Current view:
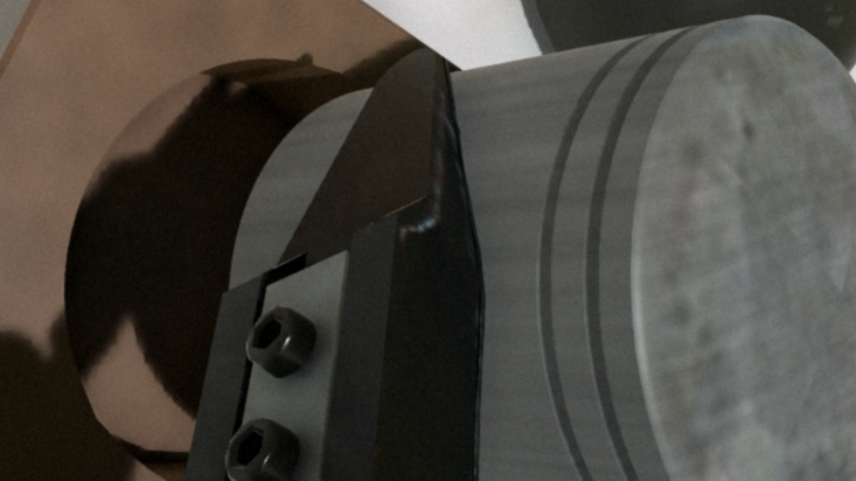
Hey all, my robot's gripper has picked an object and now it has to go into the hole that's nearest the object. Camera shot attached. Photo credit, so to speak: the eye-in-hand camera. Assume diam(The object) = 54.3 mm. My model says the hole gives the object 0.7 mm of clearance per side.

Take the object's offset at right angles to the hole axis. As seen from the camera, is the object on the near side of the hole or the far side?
far
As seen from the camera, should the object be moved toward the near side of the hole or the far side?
near
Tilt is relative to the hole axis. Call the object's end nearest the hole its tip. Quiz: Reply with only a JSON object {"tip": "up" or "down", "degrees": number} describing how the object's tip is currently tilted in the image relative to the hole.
{"tip": "down", "degrees": 6.0}
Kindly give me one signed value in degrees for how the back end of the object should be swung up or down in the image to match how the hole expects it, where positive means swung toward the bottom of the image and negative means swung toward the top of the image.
+6.0°
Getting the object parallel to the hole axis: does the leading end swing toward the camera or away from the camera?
away
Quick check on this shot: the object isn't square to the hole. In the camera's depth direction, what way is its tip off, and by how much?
Toward the camera, 7.9°
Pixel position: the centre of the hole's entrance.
[277, 277]
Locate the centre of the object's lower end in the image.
[403, 301]
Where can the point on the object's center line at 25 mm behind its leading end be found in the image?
[561, 298]
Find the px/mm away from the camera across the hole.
6.8
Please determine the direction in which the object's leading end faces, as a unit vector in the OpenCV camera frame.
[-0.72, 0.10, 0.69]
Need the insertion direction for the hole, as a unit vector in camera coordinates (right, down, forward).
[-0.61, 0.02, 0.80]
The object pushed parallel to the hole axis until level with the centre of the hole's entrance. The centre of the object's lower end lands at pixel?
[355, 295]
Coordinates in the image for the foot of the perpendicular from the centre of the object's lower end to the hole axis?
[322, 283]
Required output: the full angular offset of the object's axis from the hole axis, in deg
10.0
